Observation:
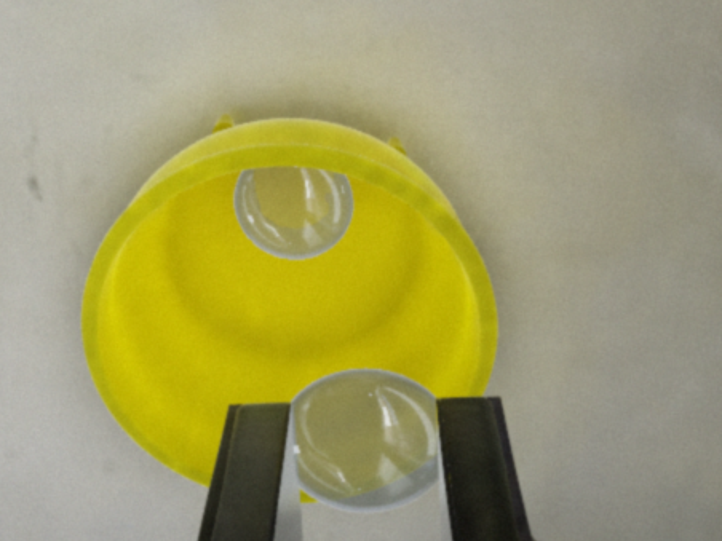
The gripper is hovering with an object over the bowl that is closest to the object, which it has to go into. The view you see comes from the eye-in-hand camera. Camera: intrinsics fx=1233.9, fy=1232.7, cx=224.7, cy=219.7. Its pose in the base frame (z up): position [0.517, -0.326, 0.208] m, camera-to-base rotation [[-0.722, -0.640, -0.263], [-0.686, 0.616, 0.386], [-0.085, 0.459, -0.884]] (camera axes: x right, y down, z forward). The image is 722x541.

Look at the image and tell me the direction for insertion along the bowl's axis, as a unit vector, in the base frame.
[0.00, 0.00, -1.00]

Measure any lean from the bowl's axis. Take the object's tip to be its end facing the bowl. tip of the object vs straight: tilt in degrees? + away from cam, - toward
-6°

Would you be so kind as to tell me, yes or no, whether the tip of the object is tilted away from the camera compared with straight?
No

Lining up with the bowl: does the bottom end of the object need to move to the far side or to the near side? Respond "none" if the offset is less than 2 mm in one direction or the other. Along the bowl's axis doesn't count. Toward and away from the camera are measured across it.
Far side

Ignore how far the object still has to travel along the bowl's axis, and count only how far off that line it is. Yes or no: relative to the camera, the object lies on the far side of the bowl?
No

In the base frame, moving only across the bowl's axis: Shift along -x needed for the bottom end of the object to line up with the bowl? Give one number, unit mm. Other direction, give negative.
-2.3

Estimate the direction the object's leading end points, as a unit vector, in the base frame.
[0.08, -0.08, -0.99]

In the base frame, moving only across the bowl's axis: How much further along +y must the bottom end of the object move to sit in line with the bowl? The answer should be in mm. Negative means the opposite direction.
12.5

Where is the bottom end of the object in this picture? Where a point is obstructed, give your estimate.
[364, 421]

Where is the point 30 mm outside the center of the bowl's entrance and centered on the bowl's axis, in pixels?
[275, 478]

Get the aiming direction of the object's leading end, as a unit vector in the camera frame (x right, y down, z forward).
[0.08, -0.56, 0.83]

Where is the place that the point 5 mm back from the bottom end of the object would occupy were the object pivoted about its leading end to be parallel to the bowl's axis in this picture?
[364, 448]

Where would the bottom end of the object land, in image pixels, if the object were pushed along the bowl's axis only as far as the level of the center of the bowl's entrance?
[361, 299]

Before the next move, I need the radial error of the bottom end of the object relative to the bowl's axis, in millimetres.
12.7 mm
